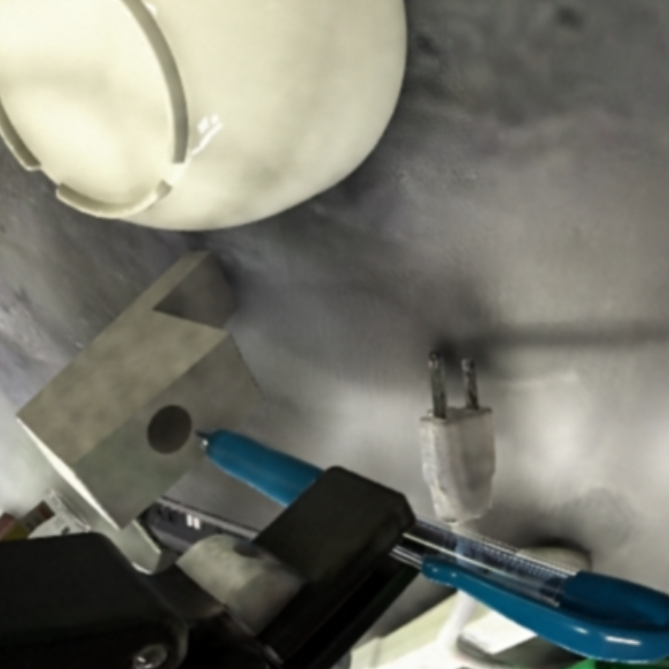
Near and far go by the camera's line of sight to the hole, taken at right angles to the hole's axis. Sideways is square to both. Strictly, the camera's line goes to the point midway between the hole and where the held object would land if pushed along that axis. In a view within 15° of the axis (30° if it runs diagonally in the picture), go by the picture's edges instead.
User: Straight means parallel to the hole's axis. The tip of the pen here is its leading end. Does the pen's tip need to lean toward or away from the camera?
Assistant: It needs to lean toward the camera.
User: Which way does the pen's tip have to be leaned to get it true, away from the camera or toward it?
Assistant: Toward
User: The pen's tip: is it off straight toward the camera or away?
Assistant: Away, by 4°.
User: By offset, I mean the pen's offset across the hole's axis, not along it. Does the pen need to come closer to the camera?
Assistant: Yes.
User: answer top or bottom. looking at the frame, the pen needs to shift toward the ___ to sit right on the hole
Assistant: bottom
